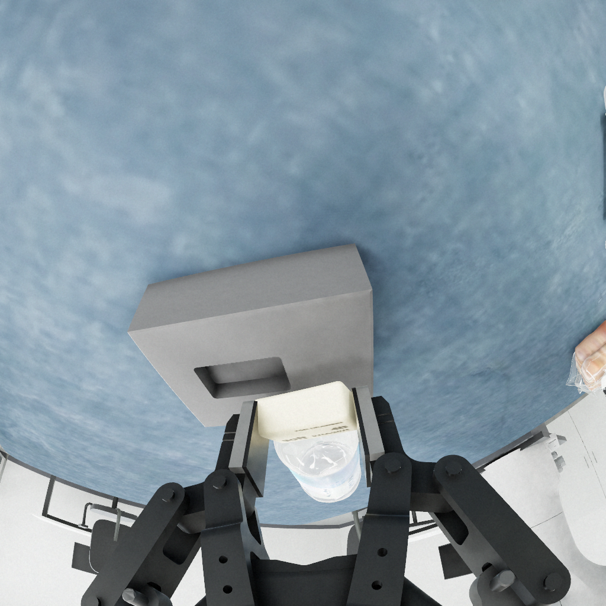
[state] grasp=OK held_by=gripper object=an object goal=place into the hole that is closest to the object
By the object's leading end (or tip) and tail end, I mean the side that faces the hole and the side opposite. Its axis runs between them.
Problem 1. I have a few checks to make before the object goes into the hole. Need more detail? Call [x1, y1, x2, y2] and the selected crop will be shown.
[80, 240, 420, 580]
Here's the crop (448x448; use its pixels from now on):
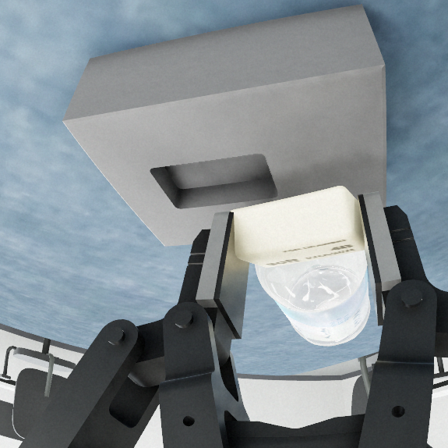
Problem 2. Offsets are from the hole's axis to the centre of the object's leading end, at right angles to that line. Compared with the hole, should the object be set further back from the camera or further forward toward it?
Further back
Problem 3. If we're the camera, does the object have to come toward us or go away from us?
away from us
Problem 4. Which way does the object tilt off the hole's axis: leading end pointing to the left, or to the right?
Left
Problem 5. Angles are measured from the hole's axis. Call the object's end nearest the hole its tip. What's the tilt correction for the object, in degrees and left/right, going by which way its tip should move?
2° right
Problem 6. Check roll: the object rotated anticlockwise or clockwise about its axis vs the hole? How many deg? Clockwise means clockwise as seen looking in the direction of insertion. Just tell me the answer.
14° anticlockwise
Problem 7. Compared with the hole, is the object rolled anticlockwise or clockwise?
Anticlockwise
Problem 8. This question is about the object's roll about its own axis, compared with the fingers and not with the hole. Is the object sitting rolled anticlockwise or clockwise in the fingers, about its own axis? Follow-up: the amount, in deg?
14° anticlockwise
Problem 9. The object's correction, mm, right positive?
-28.2 mm
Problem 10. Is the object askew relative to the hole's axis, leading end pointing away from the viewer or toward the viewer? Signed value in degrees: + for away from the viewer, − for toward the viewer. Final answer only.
-12
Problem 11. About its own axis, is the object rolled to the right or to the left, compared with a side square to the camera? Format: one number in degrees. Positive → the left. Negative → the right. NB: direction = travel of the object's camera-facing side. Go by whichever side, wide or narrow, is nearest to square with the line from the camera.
21
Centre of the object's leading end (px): (297, 208)
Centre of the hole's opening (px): (215, 184)
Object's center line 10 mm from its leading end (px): (300, 237)
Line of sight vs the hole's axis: 56°
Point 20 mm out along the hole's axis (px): (212, 233)
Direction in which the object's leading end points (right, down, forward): [-0.09, -0.81, 0.59]
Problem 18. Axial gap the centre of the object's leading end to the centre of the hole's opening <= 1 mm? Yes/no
No
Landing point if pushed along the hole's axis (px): (294, 175)
